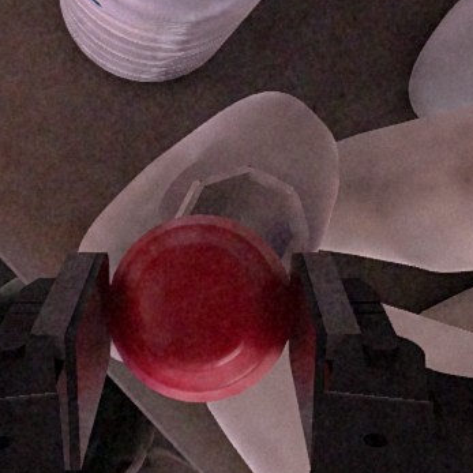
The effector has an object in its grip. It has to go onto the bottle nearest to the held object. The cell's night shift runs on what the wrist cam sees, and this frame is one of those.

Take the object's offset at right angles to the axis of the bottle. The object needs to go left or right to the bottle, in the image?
Right
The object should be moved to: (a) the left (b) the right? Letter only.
b
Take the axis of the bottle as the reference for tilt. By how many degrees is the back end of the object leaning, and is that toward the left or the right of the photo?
9°, toward the left.
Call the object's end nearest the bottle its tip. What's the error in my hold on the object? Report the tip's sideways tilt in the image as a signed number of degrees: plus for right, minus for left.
9°
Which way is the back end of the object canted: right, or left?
It's canted left.
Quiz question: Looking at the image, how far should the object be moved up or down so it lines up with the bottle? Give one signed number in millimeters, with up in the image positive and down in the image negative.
+13.5 mm
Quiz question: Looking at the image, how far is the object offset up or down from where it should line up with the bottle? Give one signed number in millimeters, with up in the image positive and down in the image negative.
-13.5 mm
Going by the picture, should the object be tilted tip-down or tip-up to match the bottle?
tip-up
